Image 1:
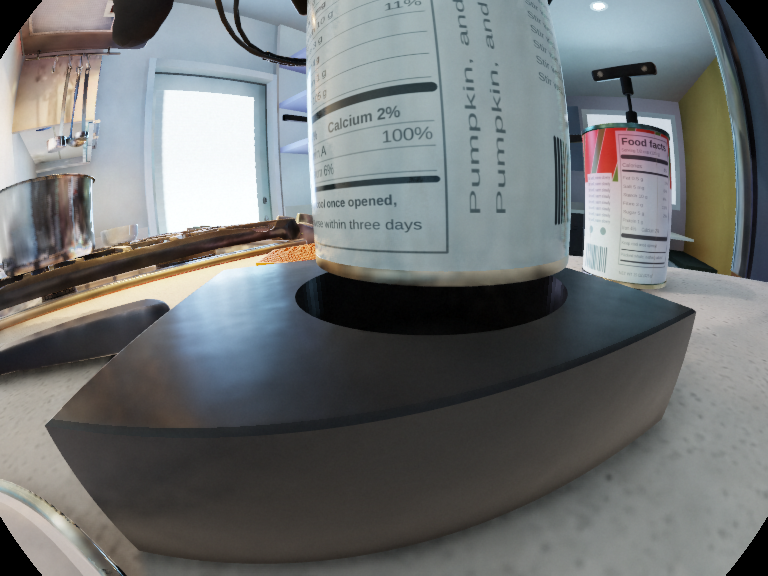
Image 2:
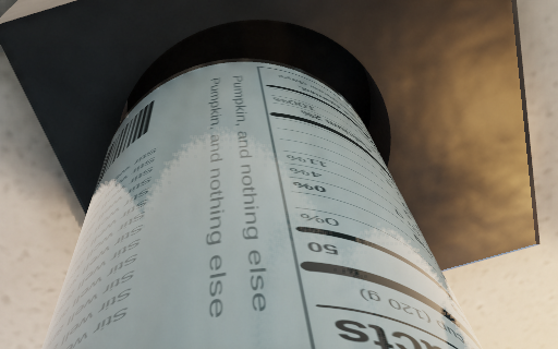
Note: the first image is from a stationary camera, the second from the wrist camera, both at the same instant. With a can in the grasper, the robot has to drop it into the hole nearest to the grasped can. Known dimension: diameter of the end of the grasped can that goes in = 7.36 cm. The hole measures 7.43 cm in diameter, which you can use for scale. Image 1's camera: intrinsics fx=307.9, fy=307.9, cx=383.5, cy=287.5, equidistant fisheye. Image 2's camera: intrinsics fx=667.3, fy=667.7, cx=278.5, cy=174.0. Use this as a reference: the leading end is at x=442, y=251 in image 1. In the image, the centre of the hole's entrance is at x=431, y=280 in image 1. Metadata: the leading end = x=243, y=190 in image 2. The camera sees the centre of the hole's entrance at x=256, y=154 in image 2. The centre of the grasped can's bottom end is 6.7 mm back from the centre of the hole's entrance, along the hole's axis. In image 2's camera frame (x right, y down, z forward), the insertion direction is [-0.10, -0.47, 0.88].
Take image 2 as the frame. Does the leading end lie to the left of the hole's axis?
Yes
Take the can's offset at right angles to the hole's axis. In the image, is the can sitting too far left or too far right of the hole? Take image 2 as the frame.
Left
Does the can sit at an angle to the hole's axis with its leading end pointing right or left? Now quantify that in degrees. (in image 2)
0°
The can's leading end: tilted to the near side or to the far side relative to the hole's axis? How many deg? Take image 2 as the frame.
Far side, 2°
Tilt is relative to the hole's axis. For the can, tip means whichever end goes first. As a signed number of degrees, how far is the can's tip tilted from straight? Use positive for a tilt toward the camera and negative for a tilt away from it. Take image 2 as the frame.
-2°
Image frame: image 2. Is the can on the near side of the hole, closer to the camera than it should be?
No
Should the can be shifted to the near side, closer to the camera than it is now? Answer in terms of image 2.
Yes
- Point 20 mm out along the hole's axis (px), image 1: x=429, y=207
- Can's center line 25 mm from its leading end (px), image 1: x=440, y=167
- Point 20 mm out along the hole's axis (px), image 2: x=262, y=191
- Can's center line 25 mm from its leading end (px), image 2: x=247, y=241
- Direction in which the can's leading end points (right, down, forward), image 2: [-0.09, -0.45, 0.89]
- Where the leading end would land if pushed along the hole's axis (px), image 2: x=241, y=178
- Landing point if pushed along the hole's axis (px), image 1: x=442, y=273
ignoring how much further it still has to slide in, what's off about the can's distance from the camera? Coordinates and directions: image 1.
it's too far
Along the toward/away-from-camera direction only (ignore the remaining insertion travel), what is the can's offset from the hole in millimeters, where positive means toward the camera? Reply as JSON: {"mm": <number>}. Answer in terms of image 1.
{"mm": -7.7}
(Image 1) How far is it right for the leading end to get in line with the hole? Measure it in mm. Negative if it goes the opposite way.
-3.3
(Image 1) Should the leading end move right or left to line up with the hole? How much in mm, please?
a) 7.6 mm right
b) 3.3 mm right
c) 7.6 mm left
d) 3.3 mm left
d
